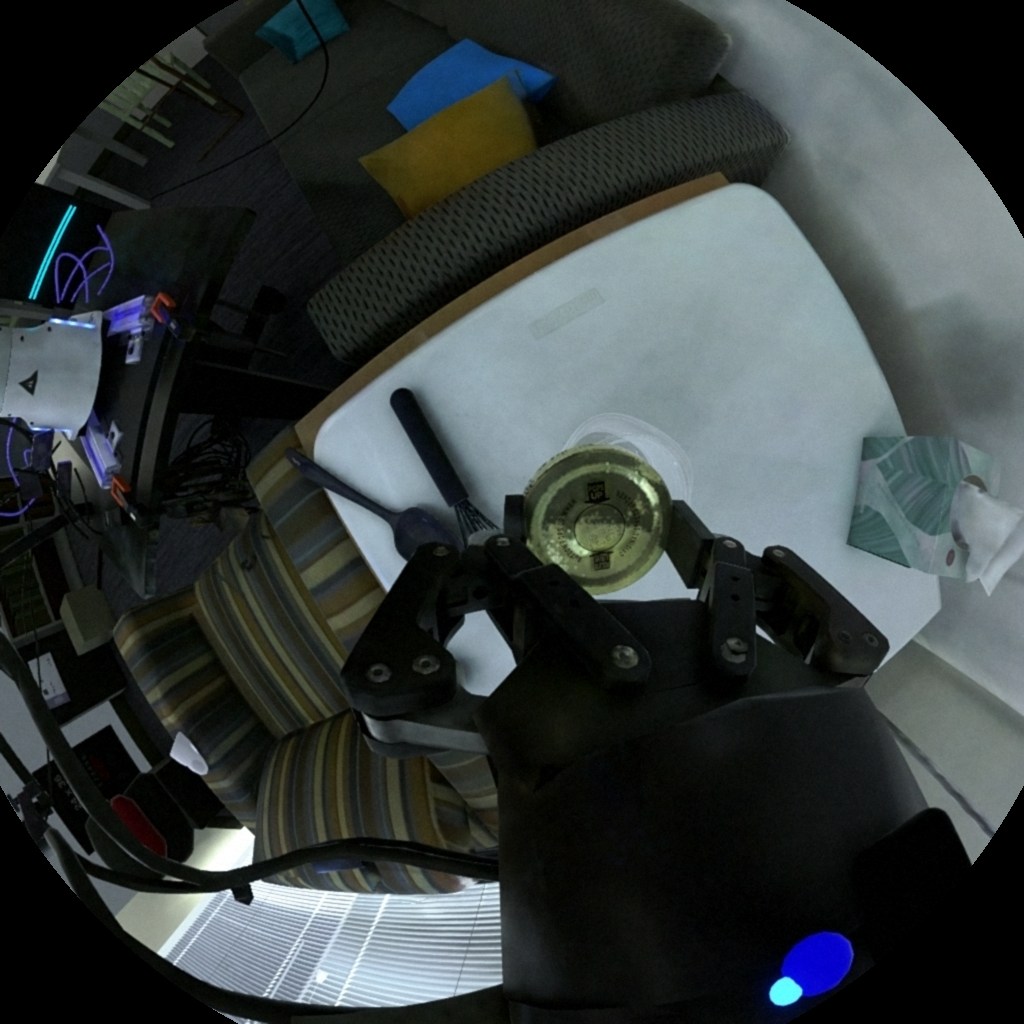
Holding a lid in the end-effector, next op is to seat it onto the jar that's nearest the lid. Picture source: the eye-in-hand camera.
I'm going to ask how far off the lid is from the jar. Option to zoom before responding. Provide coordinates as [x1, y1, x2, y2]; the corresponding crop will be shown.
[490, 370, 810, 690]
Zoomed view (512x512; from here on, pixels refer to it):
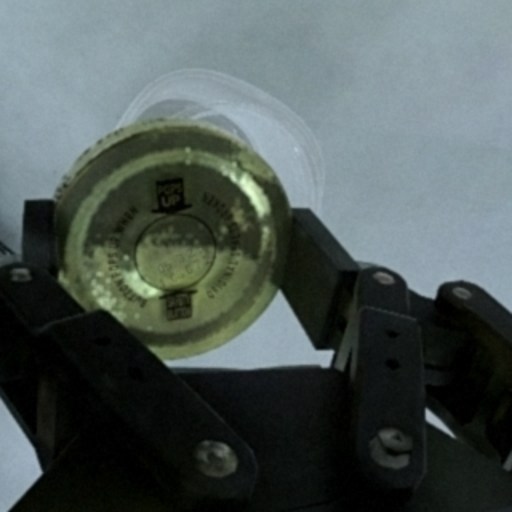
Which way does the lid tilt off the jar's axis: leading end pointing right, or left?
left
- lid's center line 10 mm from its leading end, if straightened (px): (169, 243)
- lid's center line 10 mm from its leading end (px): (174, 252)
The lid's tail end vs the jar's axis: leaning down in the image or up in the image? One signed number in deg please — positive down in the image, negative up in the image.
+13
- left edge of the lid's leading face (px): (43, 241)
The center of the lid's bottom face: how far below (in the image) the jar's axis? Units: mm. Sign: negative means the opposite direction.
+7
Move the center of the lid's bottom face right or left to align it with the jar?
right
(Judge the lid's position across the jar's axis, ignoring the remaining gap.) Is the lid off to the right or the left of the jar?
It's off to the left.
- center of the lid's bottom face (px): (166, 237)
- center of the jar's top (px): (229, 203)
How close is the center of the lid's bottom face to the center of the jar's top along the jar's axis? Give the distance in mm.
Can't tell exactly when looking along the axis: roughly 15 to 35 mm. A side view would help.
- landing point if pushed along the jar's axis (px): (161, 227)
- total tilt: 16°
